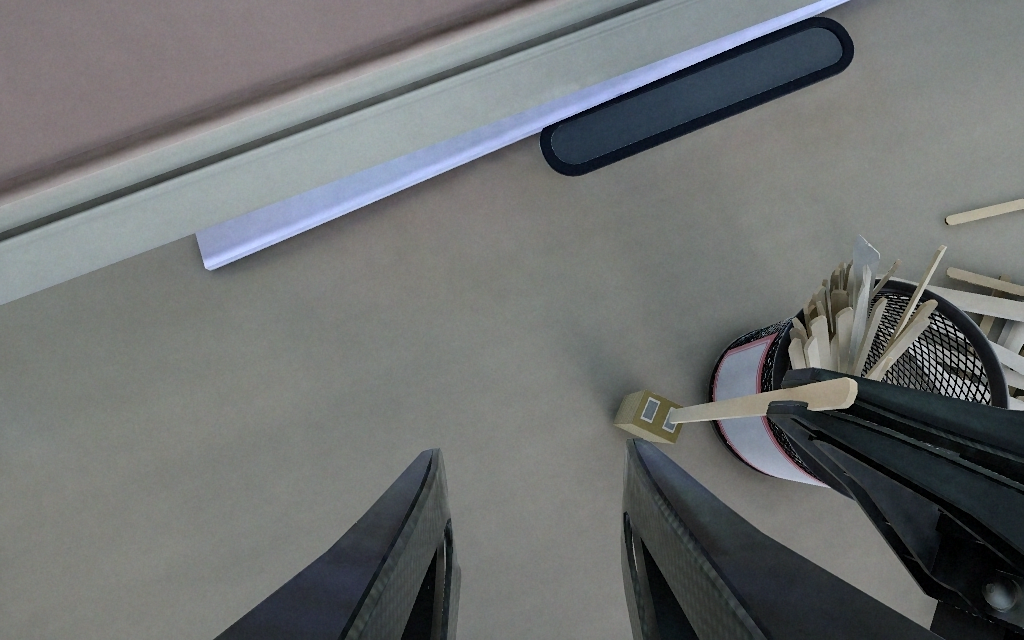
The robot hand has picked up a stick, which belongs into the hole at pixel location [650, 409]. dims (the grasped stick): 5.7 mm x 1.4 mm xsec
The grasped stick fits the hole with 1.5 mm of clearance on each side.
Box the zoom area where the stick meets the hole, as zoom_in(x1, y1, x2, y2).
zoom_in(620, 380, 720, 480)
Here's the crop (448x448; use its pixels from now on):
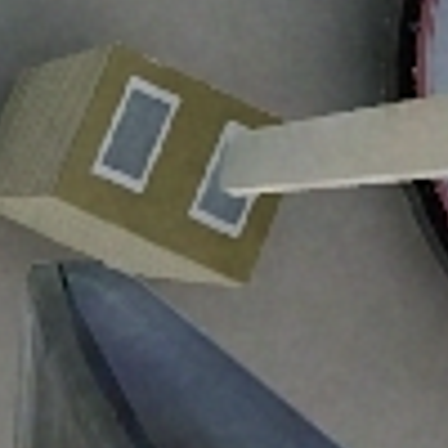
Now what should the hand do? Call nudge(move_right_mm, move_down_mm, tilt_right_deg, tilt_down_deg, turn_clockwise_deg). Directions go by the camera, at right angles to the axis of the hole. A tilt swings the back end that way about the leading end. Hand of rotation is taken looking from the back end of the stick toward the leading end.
nudge(-5.0, -3.4, 1, 1, 8)
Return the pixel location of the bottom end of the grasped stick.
(230, 164)
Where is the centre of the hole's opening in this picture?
(136, 134)
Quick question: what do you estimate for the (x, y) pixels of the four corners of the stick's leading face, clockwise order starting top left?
(229, 138), (243, 142), (231, 191), (217, 187)
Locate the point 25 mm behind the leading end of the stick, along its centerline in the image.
(300, 155)
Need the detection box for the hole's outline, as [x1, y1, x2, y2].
[100, 86, 172, 182]
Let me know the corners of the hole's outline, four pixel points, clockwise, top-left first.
(132, 86), (172, 104), (140, 182), (100, 163)
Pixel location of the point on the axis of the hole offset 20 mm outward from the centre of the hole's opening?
(183, 128)
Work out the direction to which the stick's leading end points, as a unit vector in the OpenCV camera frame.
[0.04, 0.20, 0.98]
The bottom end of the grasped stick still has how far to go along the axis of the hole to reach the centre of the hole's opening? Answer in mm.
Can't tell exactly when looking along the axis: probably 8 to 36 mm. A side view would settle it.
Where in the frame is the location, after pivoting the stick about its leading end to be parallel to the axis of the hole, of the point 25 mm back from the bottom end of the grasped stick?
(306, 160)
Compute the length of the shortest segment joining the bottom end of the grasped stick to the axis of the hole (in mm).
6.0
